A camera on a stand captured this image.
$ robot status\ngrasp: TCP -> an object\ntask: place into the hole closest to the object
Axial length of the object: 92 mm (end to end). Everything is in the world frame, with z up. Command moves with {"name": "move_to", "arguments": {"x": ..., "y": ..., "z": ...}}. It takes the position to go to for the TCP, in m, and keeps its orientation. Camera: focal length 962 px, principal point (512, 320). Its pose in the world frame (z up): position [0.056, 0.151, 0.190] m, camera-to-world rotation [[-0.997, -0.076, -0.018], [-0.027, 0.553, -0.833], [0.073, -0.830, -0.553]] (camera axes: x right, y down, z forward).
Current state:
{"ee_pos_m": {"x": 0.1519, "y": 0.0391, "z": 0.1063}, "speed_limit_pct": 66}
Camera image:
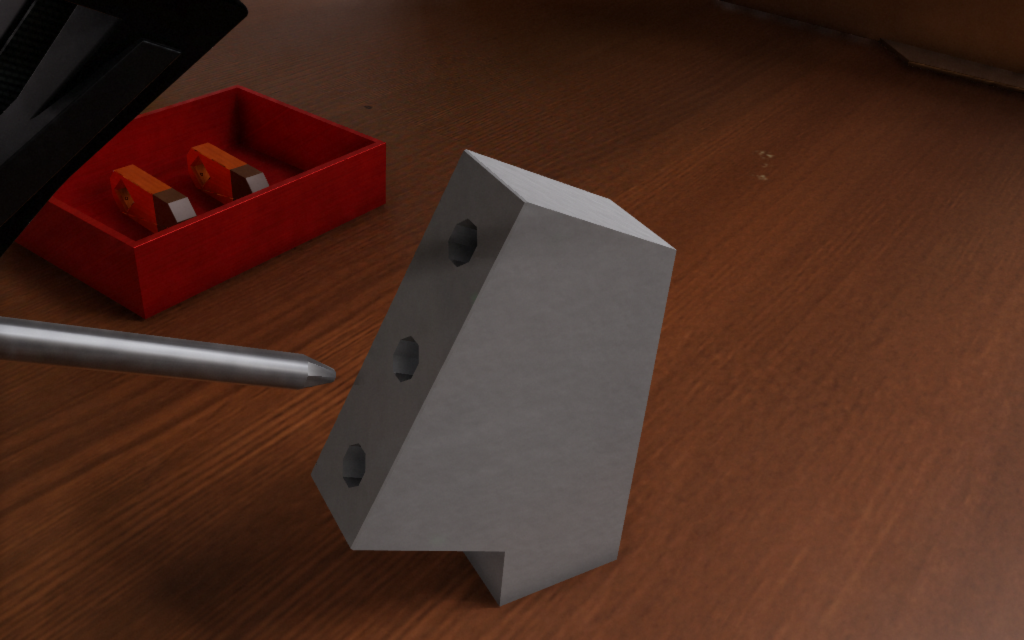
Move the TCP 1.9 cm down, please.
{"name": "move_to", "arguments": {"x": 0.1519, "y": 0.0391, "z": 0.0873}}
